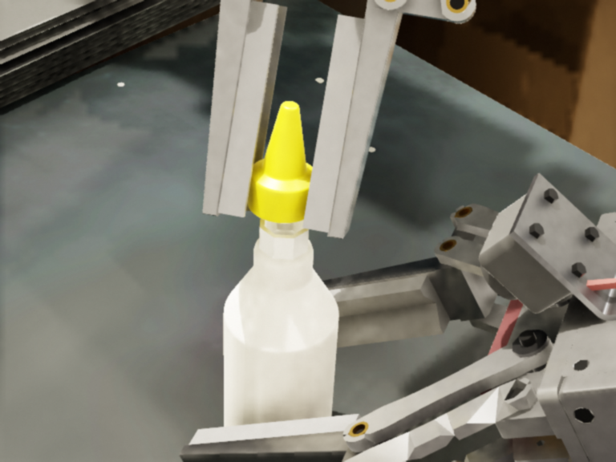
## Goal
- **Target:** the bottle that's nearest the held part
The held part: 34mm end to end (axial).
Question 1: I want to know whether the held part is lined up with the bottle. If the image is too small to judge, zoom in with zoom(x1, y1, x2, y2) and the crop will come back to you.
zoom(180, 90, 390, 300)
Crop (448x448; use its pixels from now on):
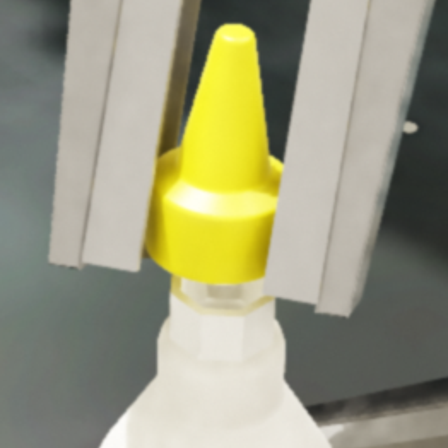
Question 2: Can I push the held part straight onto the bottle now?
Not yet. Tilt the held part's tail end 3° left and 7° towards the camera, pivoting on its leading end. Move the held part 1.3 mm right and 2.8 mm towards the camera. Then push it straight on.
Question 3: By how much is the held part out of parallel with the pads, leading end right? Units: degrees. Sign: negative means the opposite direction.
1
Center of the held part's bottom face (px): (216, 247)
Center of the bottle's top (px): (224, 281)
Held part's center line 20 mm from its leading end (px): (227, 122)
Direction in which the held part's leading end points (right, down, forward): [-0.09, 0.83, 0.55]
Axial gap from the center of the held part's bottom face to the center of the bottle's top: 3.7 mm
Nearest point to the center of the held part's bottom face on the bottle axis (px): (224, 260)
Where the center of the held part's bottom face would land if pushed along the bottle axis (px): (215, 268)
